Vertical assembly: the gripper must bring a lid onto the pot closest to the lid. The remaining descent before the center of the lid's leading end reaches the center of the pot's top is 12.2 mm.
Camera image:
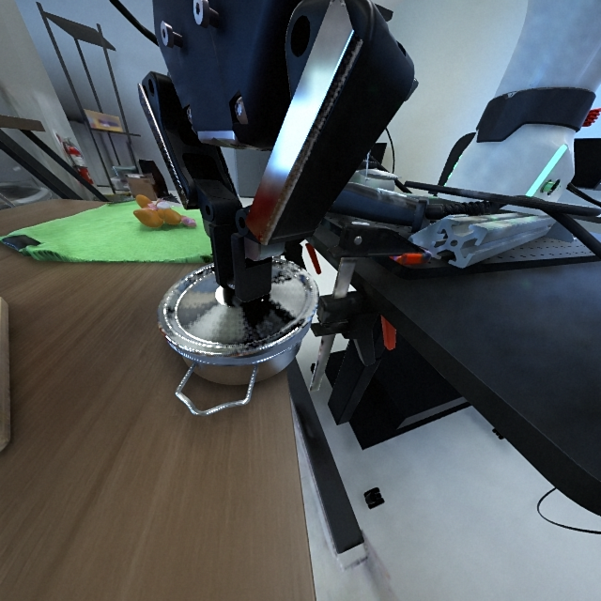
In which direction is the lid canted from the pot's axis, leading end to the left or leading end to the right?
right
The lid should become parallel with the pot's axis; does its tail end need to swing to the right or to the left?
right
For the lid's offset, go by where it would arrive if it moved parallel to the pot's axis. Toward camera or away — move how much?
4.0 mm away from the camera.
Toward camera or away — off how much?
4.0 mm toward the camera.
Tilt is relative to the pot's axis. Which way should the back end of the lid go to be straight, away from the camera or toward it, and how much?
Away from the camera, 3 degrees.
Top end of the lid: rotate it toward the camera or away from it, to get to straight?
Away
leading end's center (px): (244, 295)
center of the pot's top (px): (244, 306)
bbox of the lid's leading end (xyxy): [172, 263, 309, 348]
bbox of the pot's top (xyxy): [162, 273, 312, 365]
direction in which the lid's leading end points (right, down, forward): [-0.01, 0.77, 0.63]
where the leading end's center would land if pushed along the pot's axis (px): (245, 309)
